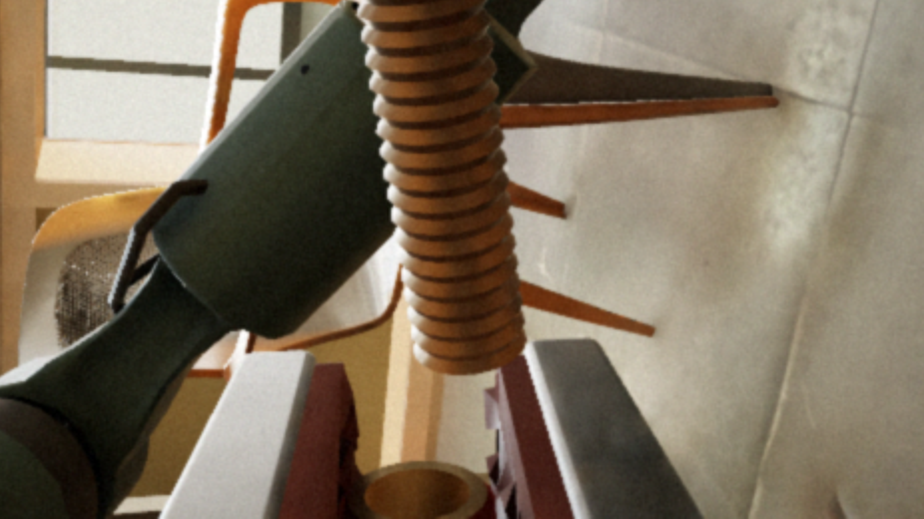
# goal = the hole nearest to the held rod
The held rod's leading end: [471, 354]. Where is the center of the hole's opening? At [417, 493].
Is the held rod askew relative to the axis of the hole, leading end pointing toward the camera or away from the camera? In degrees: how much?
away, 12°

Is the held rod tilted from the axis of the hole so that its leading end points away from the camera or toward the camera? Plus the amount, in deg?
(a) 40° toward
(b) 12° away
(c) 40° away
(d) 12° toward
b

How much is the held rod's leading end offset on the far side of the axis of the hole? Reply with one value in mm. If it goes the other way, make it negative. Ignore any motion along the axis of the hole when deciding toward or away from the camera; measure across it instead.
-3.6

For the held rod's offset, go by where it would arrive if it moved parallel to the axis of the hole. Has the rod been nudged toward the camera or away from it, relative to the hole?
Toward it

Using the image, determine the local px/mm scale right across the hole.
16.1

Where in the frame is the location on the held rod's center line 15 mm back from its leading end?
[435, 102]

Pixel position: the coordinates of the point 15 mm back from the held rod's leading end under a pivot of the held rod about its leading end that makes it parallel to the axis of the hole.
[462, 86]
